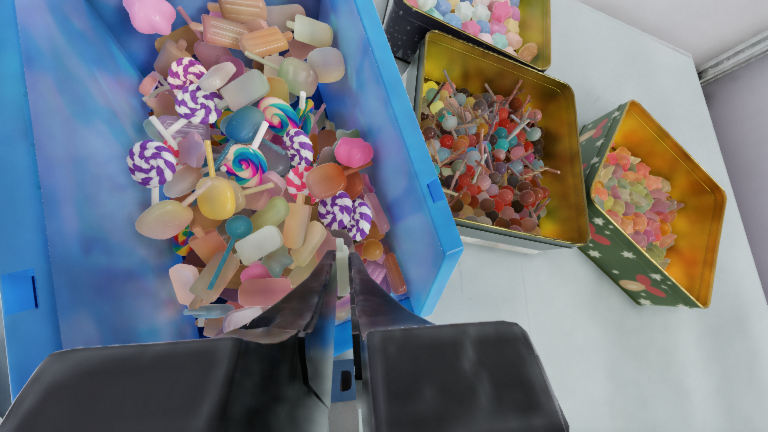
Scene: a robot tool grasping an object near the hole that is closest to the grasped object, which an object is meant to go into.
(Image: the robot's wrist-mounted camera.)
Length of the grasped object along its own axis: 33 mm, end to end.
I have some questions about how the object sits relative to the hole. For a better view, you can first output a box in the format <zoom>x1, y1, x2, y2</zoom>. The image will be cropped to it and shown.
<zoom>200, 172, 460, 432</zoom>
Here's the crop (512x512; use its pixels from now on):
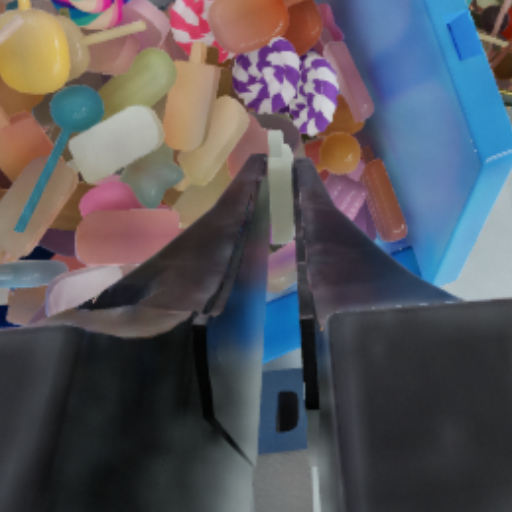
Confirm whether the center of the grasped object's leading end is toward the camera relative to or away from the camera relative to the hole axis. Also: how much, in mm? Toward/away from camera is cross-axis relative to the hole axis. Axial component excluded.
1.0 mm away
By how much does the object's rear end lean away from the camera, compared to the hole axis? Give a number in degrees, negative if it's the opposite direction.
-9.1
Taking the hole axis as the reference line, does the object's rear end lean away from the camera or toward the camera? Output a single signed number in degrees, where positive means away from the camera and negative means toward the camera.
-9.1
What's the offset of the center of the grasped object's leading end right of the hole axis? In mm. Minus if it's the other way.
1.6
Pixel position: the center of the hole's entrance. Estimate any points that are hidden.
(287, 410)
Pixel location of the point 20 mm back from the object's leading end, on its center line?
(281, 174)
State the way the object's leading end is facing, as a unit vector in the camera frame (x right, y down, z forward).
[-0.02, 0.92, 0.39]
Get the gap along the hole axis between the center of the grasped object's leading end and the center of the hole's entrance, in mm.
58.0
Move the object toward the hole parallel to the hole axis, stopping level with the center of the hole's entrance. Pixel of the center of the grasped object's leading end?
(292, 406)
